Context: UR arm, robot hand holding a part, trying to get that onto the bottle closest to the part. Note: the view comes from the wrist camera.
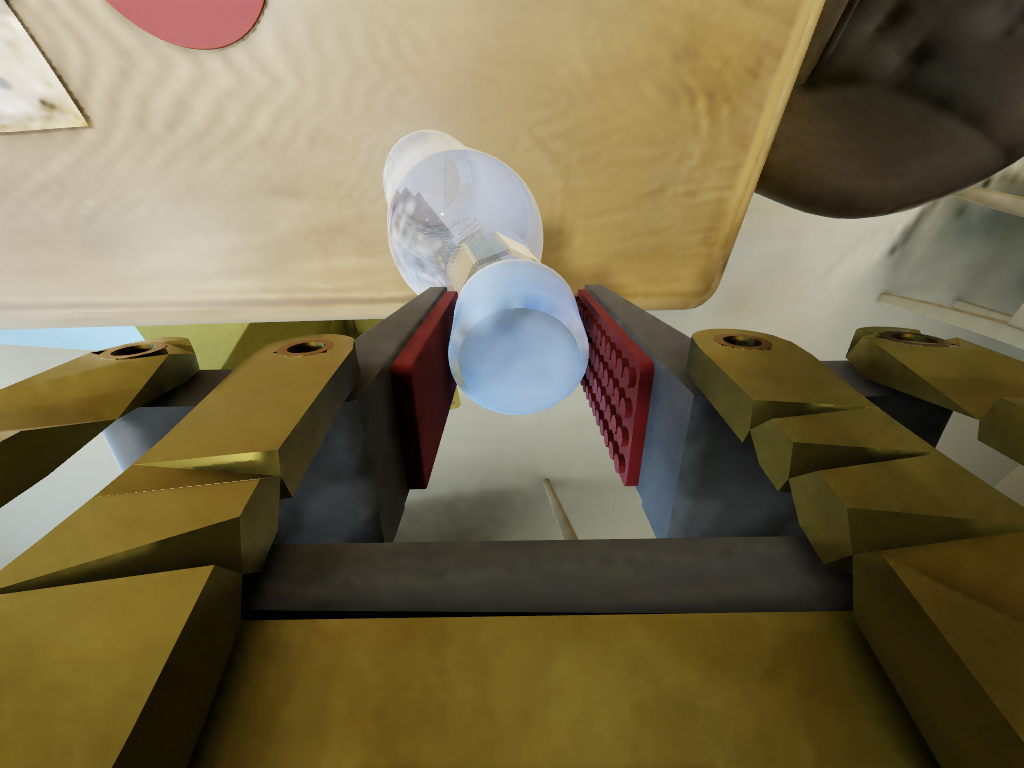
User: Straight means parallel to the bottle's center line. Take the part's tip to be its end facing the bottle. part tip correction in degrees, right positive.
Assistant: -13.3
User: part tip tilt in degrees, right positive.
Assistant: 13.3
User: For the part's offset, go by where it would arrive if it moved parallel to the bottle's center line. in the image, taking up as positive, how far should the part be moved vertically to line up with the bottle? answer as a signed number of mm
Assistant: +1.8 mm
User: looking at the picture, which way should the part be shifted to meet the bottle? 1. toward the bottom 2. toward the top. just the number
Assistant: 2
